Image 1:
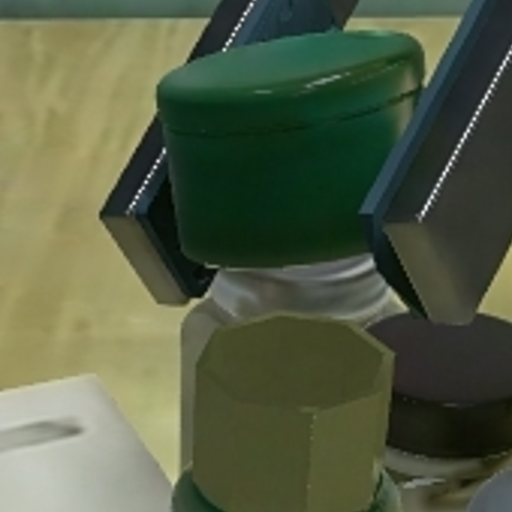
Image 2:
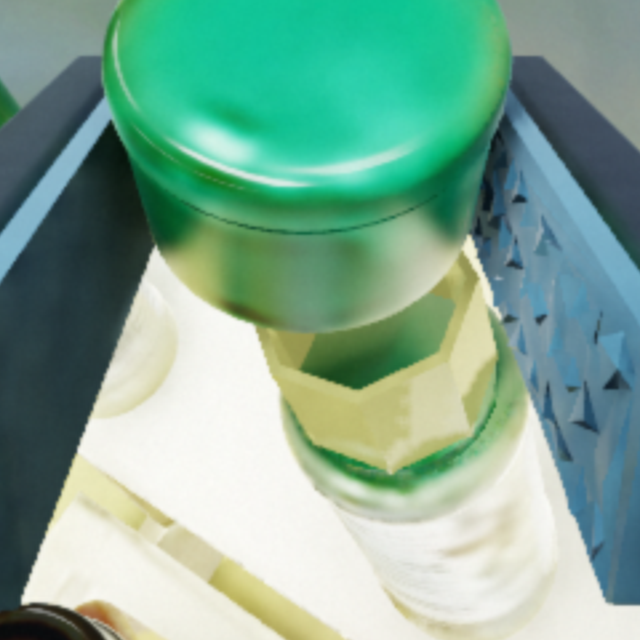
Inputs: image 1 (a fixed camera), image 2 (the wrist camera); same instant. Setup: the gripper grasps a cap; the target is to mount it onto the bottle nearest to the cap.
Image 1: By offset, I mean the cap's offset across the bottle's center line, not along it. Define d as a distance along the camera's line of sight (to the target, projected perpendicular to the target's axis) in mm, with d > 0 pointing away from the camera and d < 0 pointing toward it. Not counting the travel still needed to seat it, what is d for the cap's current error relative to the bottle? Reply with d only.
-0.6
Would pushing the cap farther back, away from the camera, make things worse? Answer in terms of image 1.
No
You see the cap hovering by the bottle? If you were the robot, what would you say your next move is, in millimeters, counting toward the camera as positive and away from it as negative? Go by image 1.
-0.6 mm
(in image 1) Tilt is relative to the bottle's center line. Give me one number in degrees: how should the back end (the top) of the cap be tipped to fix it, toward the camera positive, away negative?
+11°
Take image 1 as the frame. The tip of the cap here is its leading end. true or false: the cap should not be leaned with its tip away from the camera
false
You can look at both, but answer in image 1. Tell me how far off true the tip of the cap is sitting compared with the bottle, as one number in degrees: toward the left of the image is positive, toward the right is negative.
-10°
